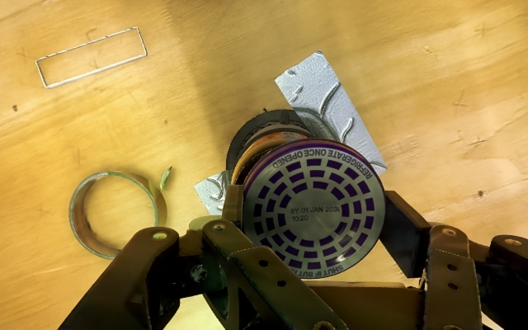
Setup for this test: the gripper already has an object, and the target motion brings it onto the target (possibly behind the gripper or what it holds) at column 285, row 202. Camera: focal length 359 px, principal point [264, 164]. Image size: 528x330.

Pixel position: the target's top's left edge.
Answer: [232, 202]

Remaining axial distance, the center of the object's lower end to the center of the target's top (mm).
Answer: Hard to tell when looking along the axis: roughly 32 to 54 mm. A look from the side would help.

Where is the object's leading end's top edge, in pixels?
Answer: [314, 137]

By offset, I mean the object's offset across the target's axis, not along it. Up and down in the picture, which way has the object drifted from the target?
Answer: Up

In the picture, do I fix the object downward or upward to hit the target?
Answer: Fix it downward in the picture.

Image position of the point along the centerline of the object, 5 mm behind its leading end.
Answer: [312, 212]

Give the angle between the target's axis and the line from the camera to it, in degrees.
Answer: 14

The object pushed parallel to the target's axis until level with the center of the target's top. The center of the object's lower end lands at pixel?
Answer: [305, 191]

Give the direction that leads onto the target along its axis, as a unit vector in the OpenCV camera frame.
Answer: [0.04, -0.14, 0.99]

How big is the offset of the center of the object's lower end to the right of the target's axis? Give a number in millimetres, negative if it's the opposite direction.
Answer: +11

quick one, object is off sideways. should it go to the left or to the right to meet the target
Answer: to the left

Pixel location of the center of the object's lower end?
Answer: [310, 207]

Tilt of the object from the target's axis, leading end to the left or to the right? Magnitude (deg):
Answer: 5 degrees left

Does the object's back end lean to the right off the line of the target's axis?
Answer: Yes

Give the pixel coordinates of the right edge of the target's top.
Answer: [338, 203]

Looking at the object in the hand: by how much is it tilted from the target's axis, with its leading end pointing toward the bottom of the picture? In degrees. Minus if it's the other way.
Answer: -10
